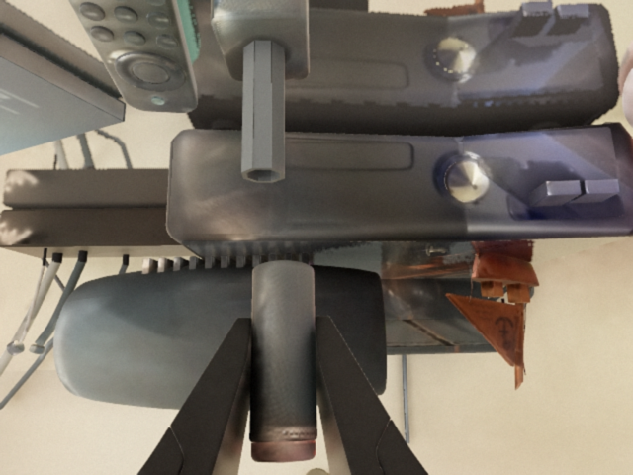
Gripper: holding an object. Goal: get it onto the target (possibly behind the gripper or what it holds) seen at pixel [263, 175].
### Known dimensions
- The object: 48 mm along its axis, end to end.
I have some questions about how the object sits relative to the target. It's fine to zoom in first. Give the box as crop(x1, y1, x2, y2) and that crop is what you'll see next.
crop(120, 60, 490, 430)
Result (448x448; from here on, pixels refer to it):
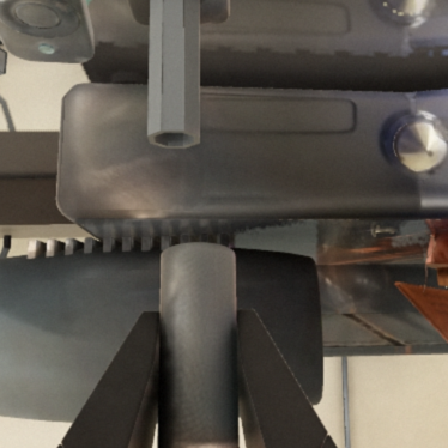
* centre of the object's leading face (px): [198, 255]
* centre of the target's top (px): [174, 139]
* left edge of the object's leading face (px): [161, 255]
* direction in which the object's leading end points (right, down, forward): [-0.03, -0.91, 0.42]
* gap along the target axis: 27.4 mm
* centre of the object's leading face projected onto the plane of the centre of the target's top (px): [198, 143]
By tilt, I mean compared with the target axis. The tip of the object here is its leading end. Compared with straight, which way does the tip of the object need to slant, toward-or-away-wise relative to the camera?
Toward the camera
